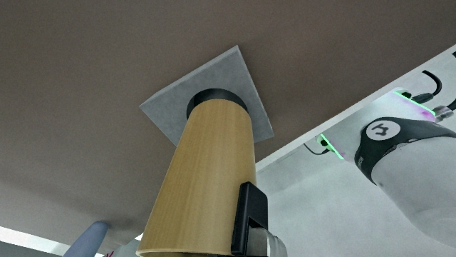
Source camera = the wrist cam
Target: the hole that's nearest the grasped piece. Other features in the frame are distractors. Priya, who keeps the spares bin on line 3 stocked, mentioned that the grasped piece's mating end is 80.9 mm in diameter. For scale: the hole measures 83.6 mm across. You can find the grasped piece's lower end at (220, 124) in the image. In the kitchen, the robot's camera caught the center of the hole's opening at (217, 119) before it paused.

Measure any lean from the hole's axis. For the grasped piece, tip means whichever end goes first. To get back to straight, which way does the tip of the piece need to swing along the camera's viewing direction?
Away from the camera
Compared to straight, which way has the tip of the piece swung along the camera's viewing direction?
Toward the camera
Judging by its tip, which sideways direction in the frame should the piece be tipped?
Right
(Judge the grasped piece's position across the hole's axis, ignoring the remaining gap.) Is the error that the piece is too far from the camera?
Yes
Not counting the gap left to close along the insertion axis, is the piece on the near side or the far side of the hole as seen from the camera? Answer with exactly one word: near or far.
far
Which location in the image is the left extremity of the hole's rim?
(185, 112)
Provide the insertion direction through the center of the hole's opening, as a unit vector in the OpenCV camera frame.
[0.05, -0.57, 0.82]
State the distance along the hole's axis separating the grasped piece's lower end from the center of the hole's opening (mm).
6.6 mm
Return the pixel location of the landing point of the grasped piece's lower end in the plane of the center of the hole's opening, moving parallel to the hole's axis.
(220, 122)
